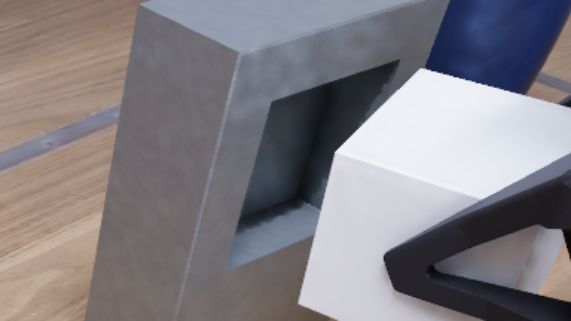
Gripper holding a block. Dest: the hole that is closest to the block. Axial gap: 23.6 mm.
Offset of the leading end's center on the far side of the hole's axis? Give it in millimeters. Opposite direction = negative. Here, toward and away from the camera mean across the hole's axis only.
-5.1
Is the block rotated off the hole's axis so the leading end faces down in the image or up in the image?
down
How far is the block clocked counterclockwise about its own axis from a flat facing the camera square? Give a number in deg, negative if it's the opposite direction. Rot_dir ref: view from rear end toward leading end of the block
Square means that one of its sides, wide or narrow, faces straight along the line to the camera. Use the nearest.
+35
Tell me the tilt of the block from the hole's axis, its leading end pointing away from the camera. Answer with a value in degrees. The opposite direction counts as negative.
-12
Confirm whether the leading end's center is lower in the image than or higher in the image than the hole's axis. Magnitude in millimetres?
higher, 1.5 mm
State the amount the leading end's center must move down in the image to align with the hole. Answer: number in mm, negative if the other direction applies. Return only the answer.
+1.5
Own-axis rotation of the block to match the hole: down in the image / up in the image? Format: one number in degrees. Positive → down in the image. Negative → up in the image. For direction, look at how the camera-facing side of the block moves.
-8
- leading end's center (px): (357,189)
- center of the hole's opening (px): (310,168)
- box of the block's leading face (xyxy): [297, 67, 420, 304]
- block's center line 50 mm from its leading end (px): (499,237)
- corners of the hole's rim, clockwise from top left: (271,101), (400,58), (341,223), (224,272)
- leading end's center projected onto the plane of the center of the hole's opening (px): (306,161)
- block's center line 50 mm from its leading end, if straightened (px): (479,254)
